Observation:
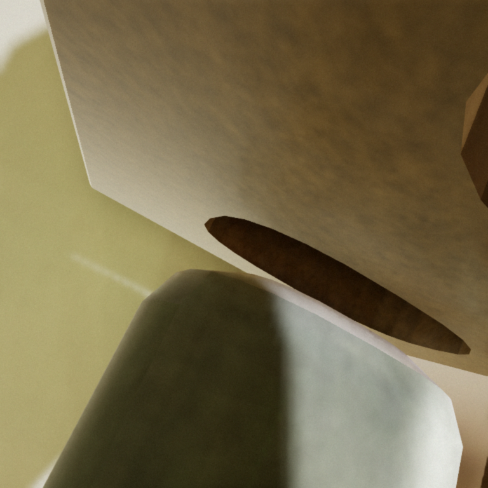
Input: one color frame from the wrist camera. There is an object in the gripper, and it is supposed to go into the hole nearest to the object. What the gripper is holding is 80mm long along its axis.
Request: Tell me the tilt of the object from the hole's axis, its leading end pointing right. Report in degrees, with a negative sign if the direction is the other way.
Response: -4
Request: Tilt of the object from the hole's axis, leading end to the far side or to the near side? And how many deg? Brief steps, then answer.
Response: If it were straight, the object would be seen about 84° from end-on
It's seen about 75° from end-on
Its back end leans 84 - 75 = 9° to the near side, so its leading end points to the far side
=> far side, 9°
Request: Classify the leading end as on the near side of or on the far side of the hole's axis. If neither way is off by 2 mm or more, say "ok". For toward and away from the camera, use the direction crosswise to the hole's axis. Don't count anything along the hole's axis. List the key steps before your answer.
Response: Leading end at (314, 324), hole at (332, 290)
Gap along the axis ≈ 7.1 mm
Pushed straight in, it lands at (334, 279)
Its miss has a component of 10.8 px to the near side
Scale that way ≈ 1.39 px/mm
Offset = 10.8 / 1.39 = 7.8 mm
=> near side
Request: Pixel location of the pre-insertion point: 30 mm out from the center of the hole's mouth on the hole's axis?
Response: (253, 472)
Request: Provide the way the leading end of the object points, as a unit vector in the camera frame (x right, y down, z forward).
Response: [0.38, -0.85, 0.37]
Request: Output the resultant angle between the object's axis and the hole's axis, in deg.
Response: 10°
